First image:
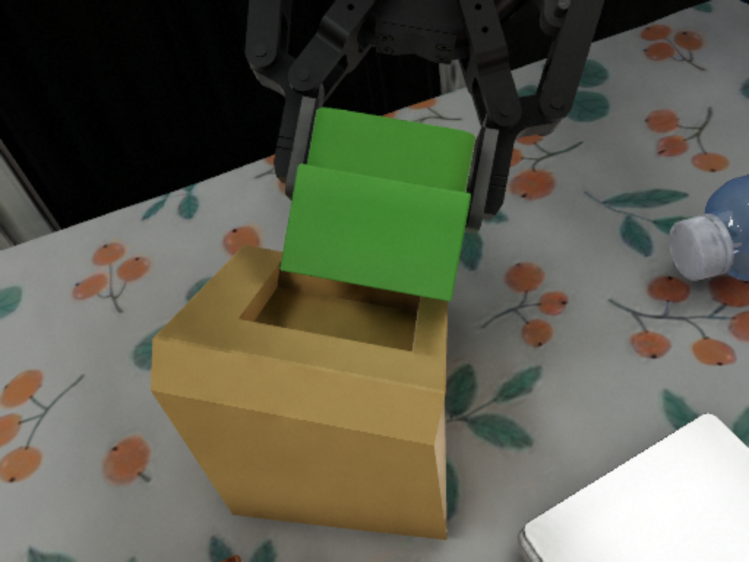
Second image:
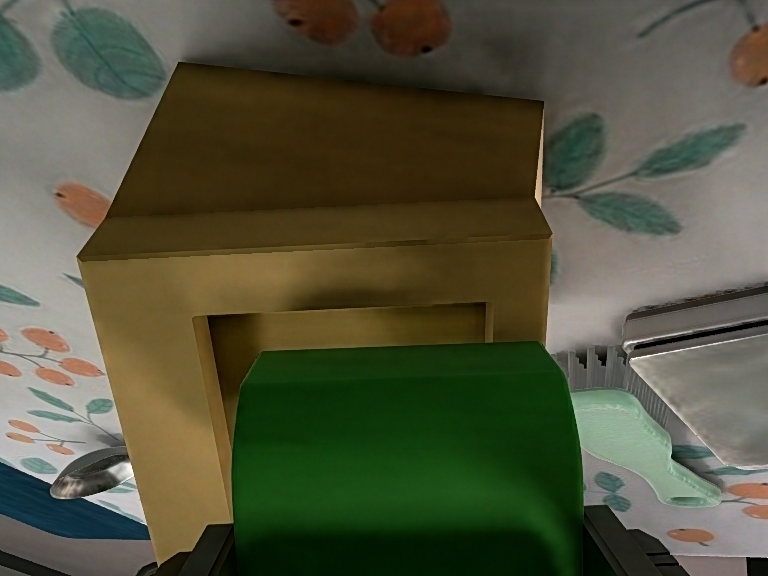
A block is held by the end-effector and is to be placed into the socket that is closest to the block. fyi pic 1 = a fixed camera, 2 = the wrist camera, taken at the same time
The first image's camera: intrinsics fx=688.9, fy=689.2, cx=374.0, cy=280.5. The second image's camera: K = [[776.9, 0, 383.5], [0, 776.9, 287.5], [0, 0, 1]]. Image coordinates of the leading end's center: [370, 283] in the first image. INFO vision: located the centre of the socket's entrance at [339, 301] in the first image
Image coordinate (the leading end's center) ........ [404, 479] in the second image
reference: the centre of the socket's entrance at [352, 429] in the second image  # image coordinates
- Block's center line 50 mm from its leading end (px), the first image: [393, 158]
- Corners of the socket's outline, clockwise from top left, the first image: [280, 262], [421, 288], [413, 352], [237, 319]
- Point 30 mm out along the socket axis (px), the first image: [349, 232]
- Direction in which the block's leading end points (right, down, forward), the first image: [-0.18, 0.98, 0.04]
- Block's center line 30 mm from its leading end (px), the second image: [408, 546]
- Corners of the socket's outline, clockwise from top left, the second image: [191, 316], [493, 301], [488, 524], [233, 536]
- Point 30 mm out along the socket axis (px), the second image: [349, 523]
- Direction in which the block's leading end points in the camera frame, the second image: [0.00, -0.18, 0.98]
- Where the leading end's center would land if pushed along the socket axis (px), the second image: [402, 442]
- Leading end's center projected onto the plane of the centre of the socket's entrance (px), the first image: [366, 311]
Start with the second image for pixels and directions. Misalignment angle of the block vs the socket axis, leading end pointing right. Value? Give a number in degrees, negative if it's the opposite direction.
0.8
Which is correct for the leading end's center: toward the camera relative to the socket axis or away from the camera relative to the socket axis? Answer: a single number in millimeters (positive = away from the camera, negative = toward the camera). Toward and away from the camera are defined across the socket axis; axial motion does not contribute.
4
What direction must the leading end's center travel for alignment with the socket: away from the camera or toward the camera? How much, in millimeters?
Toward, 4 mm
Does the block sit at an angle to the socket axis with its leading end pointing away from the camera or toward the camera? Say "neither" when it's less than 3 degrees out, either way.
Away
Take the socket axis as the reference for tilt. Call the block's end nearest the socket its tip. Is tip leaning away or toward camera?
away
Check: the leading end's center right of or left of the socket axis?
Right
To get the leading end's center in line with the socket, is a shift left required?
Yes
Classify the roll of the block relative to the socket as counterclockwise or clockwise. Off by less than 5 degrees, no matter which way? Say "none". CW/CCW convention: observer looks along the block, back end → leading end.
none
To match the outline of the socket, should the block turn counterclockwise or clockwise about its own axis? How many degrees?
Counterclockwise, 0.6 degrees
